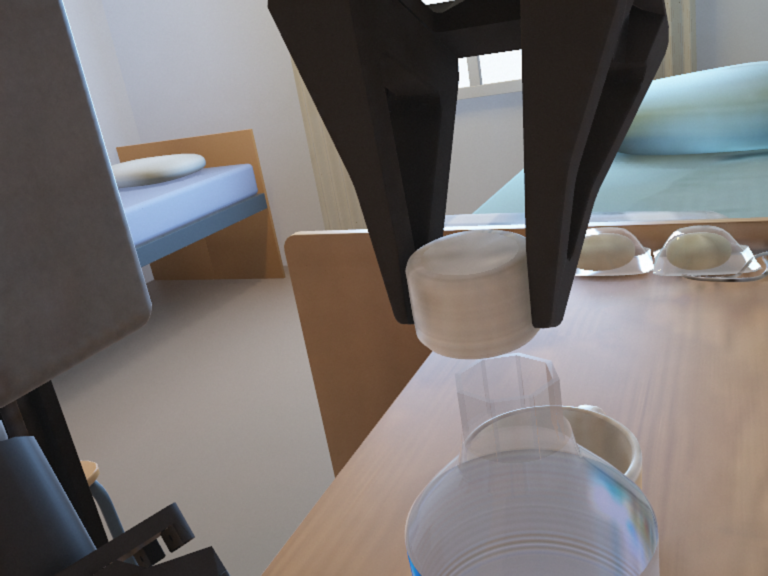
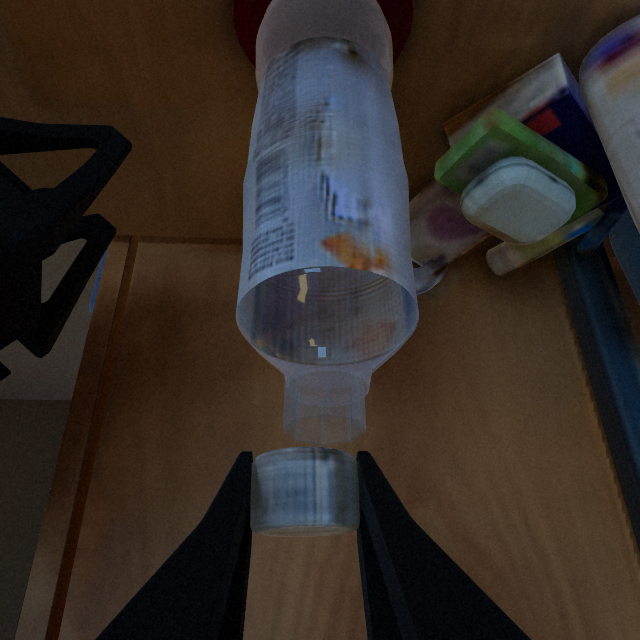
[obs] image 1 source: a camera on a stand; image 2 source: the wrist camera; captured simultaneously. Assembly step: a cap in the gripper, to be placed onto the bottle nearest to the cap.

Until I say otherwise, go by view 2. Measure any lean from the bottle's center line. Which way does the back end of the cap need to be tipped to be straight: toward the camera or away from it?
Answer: The back end needs to be tipped toward the camera.

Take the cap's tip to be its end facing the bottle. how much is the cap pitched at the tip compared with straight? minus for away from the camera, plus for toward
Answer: +7°

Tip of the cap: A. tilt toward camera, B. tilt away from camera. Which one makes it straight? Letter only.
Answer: B

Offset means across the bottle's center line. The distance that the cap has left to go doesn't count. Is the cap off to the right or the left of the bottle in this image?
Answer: The left

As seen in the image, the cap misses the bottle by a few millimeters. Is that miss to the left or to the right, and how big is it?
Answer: To the left, 5.7 mm

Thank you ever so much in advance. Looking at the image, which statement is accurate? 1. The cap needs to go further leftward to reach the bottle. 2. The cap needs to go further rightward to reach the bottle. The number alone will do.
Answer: 2

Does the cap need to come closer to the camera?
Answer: No.

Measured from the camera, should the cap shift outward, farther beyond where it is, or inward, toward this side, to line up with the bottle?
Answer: Outward

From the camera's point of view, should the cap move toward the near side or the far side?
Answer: Toward the far side.
